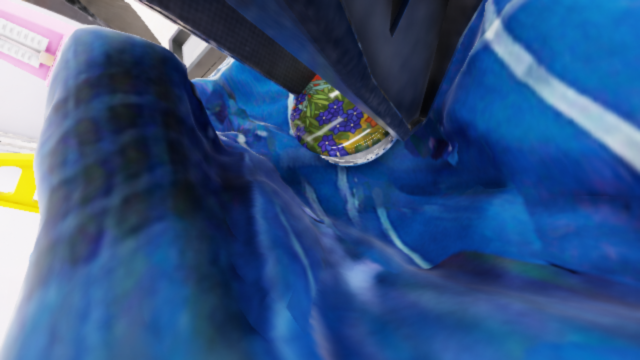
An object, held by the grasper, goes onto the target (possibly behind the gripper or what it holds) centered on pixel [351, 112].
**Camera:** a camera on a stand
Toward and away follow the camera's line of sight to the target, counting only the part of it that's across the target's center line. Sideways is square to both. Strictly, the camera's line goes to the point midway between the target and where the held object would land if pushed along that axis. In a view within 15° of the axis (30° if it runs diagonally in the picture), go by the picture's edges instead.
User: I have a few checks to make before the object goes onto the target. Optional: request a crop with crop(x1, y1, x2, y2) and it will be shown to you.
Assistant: crop(270, 40, 470, 240)
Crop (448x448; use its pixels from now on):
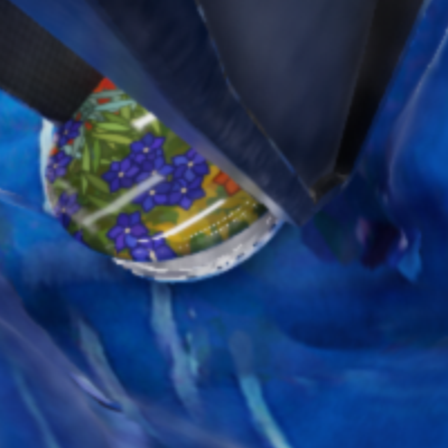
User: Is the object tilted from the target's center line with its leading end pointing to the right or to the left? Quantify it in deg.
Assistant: 14° left
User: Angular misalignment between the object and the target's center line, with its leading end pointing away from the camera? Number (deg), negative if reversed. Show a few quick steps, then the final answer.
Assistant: Leading end at (169, 145)
10 mm back along its center line: (150, 99)
If it were straight, that would be at (140, 114)
The difference has a component of 4.5 px further from the camera
At about 5.23 px/mm, that's 4.5 / 5.23 = 0.9 mm
Its back end leans asin(0.9 / 10) = 5° that way, so its leading end points nearer to the camera
Final answer: -5
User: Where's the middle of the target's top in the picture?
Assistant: (182, 162)
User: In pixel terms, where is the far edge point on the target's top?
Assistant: (121, 97)
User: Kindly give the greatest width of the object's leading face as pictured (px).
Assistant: 279
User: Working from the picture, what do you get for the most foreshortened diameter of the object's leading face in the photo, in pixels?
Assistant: 199
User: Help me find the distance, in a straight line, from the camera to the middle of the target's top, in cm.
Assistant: 9.2 cm
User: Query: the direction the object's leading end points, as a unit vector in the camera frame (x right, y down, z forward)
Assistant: [0.37, 0.40, 0.84]
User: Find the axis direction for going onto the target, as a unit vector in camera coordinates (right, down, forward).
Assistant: [0.52, 0.18, 0.83]
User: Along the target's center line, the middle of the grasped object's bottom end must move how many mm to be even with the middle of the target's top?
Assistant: 6.5 mm
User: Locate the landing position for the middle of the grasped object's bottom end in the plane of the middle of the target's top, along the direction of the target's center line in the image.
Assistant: (185, 162)
